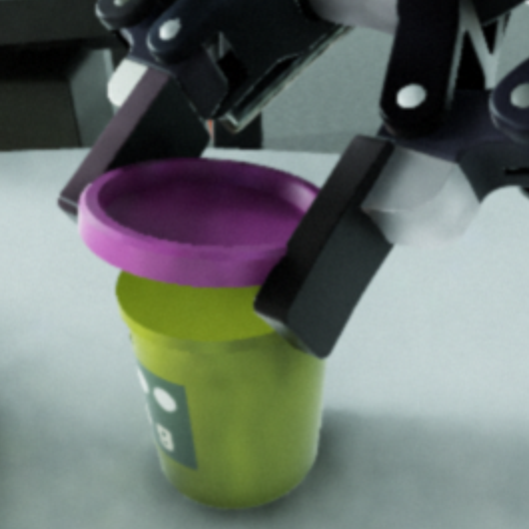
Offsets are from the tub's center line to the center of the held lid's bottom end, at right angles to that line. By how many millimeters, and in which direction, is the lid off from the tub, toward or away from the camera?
5 mm toward the camera
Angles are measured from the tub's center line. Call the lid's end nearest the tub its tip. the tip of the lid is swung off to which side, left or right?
left
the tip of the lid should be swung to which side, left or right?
right
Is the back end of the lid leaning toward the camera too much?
No
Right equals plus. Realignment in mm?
3 mm
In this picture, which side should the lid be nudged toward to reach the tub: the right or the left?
It should be nudged toward the right.
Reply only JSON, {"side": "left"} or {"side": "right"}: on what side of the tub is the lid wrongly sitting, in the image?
{"side": "left"}
